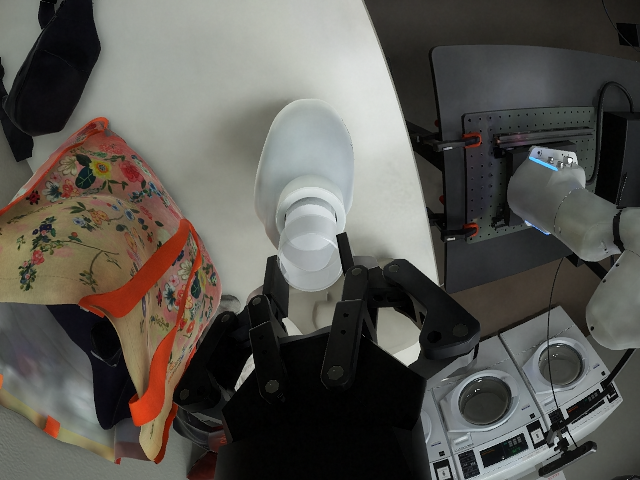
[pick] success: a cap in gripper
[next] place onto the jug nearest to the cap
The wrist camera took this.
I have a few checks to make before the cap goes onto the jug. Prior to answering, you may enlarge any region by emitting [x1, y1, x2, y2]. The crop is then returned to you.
[250, 150, 380, 280]
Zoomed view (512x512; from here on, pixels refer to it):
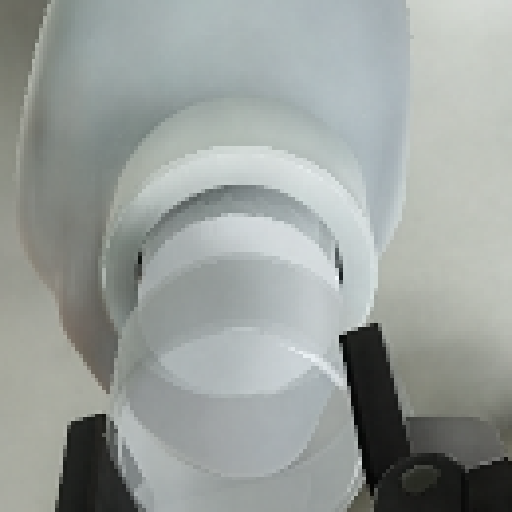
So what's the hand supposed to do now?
Swing the cap's tail end 3 deg to the far side, pivoting on its leading end. Then guide it straight on.
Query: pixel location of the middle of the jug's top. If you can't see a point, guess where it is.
[239, 308]
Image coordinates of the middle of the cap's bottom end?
[242, 372]
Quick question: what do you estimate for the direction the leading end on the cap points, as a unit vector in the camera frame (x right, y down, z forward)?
[-0.01, -0.46, 0.89]
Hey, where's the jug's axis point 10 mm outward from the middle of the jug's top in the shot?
[240, 334]
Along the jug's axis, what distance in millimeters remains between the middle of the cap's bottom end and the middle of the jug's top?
23.7 mm
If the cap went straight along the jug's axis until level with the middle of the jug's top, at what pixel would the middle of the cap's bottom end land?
[239, 308]
